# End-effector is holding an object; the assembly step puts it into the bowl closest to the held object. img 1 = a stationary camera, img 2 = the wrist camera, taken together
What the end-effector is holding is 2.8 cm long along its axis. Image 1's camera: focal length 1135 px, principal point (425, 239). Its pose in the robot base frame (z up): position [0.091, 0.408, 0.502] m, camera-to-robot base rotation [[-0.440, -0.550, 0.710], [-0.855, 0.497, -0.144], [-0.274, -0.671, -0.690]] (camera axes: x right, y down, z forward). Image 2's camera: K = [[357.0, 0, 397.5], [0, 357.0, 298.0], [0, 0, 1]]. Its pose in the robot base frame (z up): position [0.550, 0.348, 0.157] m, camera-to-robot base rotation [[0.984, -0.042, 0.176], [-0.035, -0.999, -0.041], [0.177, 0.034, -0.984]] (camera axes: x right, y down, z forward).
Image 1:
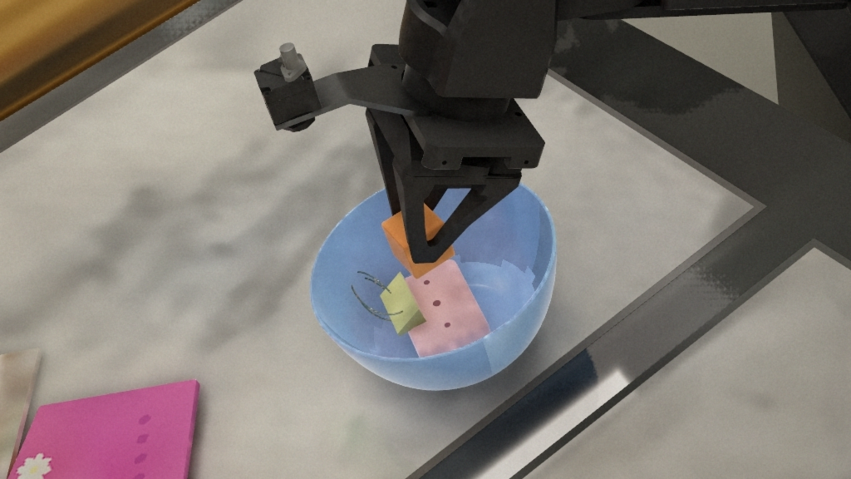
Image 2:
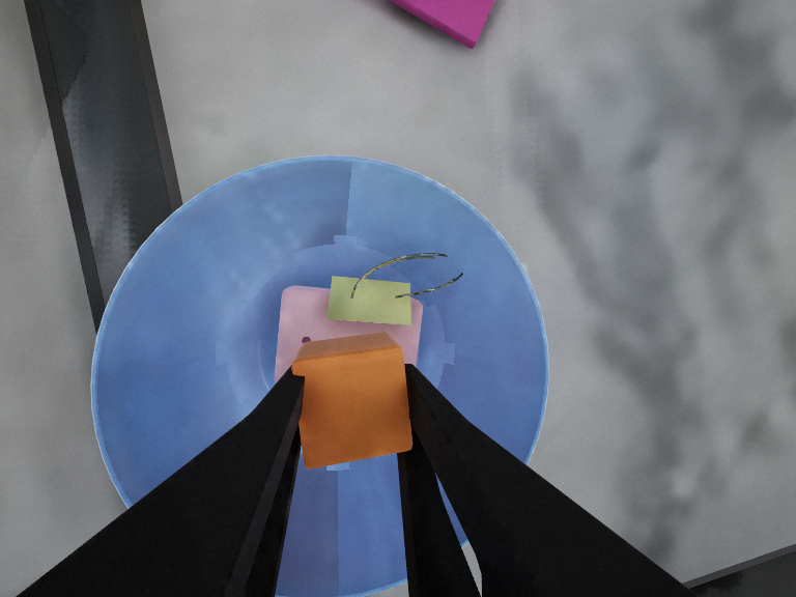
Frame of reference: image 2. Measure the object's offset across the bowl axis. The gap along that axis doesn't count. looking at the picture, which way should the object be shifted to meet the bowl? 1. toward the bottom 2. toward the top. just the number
1
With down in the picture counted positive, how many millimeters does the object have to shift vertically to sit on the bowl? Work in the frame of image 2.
2 mm
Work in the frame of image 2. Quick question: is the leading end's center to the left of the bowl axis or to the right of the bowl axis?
Right
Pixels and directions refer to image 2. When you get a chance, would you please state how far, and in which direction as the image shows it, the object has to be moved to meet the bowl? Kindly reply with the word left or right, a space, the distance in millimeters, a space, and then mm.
left 2 mm
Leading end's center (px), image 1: (424, 255)
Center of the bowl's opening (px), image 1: (429, 257)
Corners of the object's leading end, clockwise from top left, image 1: (393, 255), (432, 230), (456, 255), (416, 281)
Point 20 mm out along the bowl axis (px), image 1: (420, 234)
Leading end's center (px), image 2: (350, 378)
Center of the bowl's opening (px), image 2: (345, 382)
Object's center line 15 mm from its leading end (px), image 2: (352, 392)
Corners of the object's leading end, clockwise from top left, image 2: (301, 341), (388, 330), (396, 412), (312, 426)
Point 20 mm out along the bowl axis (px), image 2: (347, 402)
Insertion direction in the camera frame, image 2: [-0.18, -0.03, 0.98]
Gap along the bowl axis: 2 mm
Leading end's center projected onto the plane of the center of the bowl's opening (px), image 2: (350, 376)
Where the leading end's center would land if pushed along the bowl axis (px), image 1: (425, 257)
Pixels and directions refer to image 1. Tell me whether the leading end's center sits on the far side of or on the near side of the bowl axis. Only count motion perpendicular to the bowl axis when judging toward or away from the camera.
Far side
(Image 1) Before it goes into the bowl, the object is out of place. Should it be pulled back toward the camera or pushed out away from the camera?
Pulled back
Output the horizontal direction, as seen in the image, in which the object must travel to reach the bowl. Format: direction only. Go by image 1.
right
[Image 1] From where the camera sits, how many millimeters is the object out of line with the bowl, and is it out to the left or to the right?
2 mm, to the left
